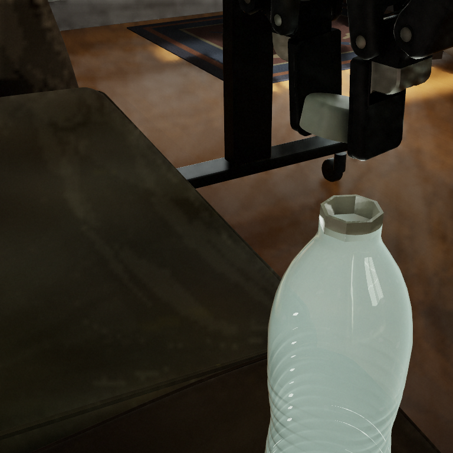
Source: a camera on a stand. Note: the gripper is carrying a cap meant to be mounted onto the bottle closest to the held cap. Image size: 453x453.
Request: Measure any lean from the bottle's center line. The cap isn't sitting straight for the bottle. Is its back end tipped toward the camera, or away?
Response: Away
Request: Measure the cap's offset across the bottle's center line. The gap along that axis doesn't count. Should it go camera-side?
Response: Yes.
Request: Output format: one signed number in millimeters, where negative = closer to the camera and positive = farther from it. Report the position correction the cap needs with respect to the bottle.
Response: -7.6
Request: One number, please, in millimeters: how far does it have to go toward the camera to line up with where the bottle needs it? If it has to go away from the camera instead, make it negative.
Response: +7.6 mm
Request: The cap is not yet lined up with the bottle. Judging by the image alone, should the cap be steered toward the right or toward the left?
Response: Toward the right
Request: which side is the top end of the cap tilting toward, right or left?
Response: right
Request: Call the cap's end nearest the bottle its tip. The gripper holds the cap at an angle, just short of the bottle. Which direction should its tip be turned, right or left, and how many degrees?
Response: Right, 9 degrees
